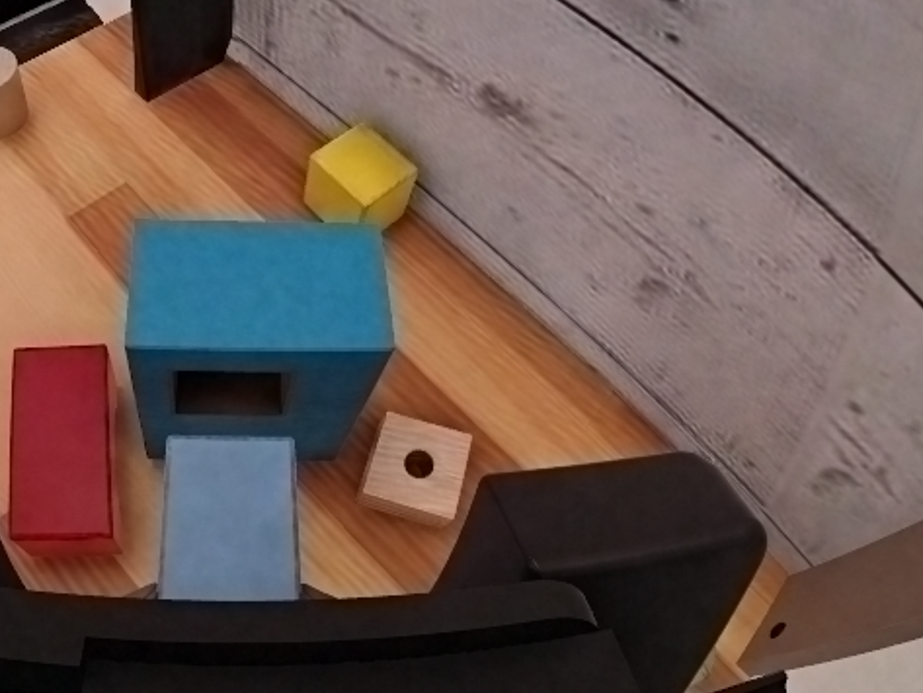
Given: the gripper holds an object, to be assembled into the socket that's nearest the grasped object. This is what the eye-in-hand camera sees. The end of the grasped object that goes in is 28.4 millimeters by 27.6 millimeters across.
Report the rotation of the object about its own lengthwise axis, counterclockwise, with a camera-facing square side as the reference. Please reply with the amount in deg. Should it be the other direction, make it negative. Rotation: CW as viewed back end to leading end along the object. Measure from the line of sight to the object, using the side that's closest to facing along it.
-1
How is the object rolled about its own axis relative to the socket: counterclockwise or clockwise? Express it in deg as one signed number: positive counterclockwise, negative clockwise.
1
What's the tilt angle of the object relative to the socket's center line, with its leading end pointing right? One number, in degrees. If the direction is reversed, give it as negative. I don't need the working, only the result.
0
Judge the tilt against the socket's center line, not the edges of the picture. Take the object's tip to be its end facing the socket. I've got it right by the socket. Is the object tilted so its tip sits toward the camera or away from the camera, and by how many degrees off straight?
Tip away from the camera, 13°
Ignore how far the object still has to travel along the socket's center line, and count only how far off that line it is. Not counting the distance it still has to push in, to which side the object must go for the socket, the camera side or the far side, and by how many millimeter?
To the far side, 7 mm.
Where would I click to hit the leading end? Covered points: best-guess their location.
(229, 464)
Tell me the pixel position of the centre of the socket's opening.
(230, 394)
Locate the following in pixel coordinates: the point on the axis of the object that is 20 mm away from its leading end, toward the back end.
(228, 542)
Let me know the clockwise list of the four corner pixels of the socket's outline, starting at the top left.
(172, 370), (293, 372), (281, 415), (175, 413)
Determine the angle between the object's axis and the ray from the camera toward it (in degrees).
61
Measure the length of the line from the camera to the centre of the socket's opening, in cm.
19.1 cm
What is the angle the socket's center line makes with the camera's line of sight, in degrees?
68
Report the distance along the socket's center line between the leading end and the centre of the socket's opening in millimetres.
20 mm
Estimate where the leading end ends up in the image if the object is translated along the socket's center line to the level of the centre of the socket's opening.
(229, 384)
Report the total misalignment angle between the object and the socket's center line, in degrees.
13
